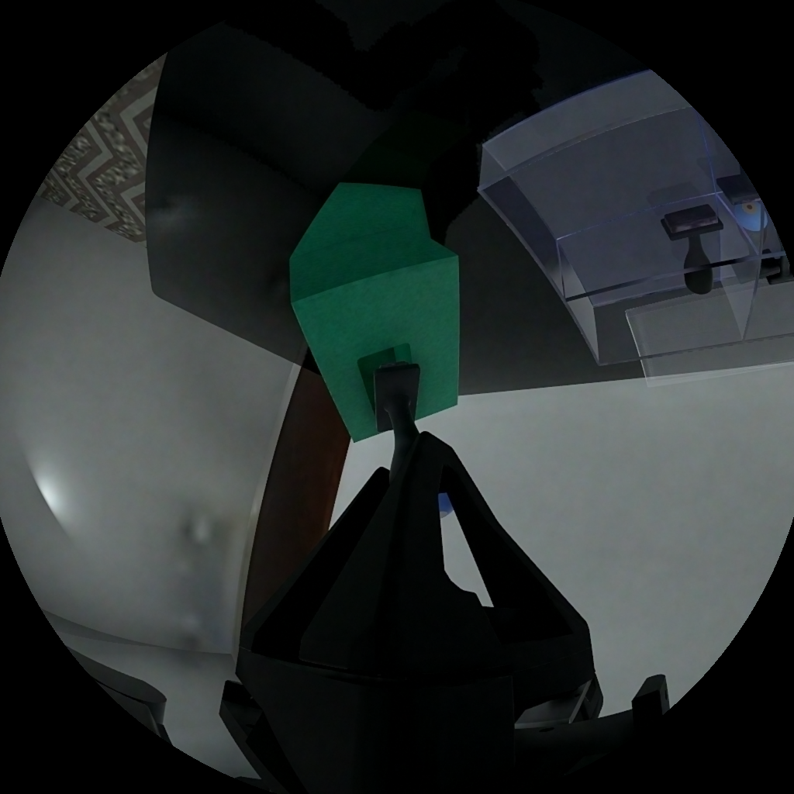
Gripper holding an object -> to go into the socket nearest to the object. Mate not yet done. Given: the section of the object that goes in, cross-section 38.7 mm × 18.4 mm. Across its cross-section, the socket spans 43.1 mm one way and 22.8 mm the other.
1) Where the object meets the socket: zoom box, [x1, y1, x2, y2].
[330, 290, 510, 470]
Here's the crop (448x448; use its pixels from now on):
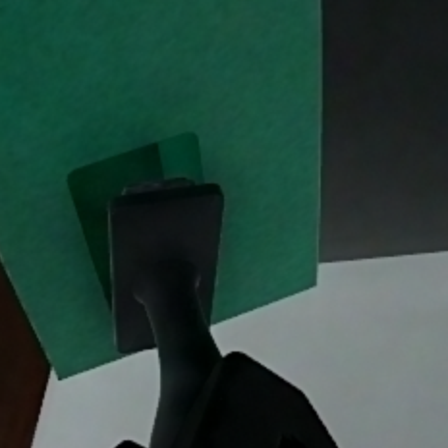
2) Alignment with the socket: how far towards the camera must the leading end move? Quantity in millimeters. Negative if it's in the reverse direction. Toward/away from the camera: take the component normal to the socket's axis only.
0.2
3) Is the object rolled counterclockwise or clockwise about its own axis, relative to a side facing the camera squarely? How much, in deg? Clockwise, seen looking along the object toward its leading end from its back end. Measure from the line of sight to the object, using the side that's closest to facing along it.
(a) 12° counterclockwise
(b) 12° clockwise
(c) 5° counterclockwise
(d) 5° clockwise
b
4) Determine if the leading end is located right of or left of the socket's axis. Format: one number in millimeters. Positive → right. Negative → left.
0.0
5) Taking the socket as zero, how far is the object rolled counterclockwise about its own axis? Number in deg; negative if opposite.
-9
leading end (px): (155, 248)
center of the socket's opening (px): (151, 239)
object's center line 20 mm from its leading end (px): (182, 335)
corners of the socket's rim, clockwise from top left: (64, 172), (196, 128), (218, 291), (115, 328)
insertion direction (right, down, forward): [-0.32, -0.69, 0.65]
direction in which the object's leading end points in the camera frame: [-0.23, -0.73, 0.65]
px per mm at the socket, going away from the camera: 3.7
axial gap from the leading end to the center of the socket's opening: 2.3 mm
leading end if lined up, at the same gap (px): (155, 248)
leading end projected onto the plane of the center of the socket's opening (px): (151, 240)
